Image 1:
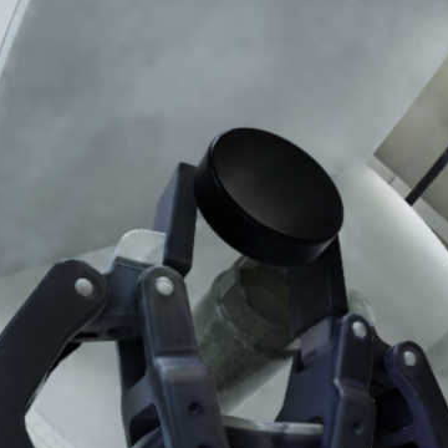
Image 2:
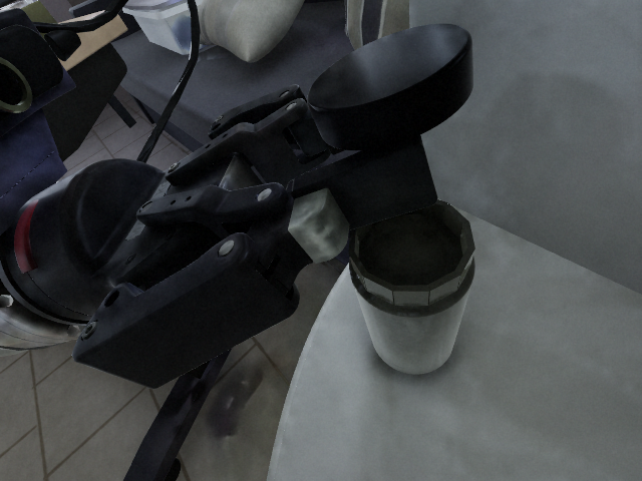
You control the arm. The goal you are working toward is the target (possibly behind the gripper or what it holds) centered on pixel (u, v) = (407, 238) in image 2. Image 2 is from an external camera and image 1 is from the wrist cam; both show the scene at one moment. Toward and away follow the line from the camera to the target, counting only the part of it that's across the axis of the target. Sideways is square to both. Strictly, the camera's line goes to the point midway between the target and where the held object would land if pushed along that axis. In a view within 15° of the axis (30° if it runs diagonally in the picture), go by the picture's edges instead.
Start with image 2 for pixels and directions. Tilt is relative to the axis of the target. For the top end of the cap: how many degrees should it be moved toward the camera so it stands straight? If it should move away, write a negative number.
+4°
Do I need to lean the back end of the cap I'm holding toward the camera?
Yes.
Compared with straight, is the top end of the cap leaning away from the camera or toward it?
Away
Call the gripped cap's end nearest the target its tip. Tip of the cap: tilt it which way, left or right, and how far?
9° to the left
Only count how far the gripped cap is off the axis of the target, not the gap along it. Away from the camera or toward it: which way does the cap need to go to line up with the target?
toward
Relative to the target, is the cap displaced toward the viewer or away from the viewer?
Away from the viewer
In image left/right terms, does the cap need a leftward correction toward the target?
No
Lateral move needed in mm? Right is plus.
2.9 mm
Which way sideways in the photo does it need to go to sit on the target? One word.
right
